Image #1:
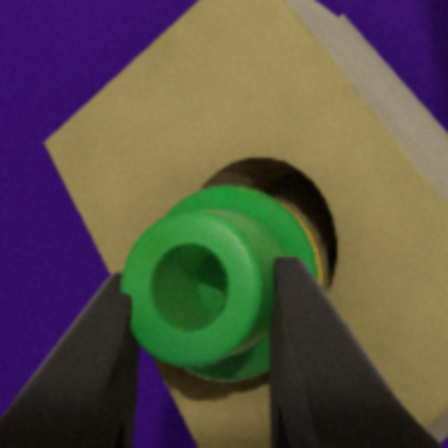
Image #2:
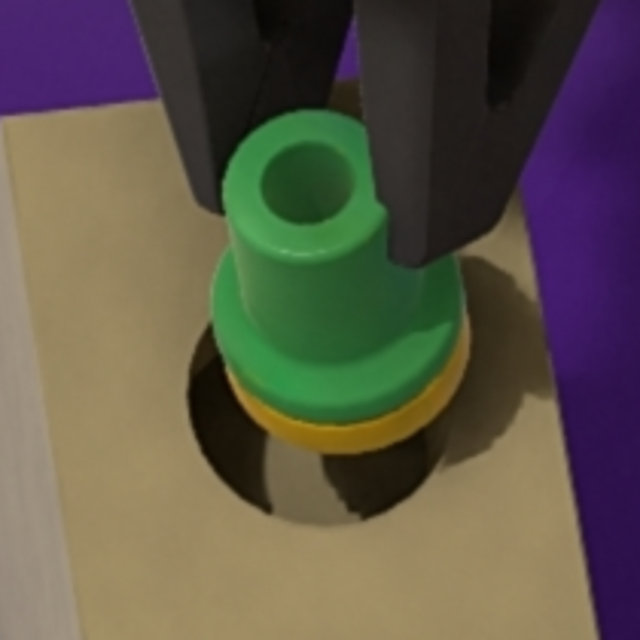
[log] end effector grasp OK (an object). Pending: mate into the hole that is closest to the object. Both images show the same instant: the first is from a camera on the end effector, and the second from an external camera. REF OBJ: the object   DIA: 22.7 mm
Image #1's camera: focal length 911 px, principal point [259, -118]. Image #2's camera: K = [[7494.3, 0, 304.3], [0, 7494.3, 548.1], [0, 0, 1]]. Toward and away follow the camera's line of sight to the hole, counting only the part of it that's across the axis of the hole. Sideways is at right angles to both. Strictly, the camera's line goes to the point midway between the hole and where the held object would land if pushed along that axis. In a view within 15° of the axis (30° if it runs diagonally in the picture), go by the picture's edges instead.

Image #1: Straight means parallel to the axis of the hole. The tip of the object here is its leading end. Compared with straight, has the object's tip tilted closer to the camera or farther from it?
Farther from the camera.
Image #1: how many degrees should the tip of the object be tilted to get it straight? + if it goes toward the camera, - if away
+16.3°
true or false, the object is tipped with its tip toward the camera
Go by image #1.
false
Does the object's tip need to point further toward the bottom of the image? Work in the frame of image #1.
Yes
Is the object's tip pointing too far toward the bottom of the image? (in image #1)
No
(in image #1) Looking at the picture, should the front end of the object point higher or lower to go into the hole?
lower
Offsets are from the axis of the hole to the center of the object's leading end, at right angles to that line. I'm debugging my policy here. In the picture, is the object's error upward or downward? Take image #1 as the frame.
Downward
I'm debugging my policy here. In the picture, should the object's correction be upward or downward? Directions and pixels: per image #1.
Upward
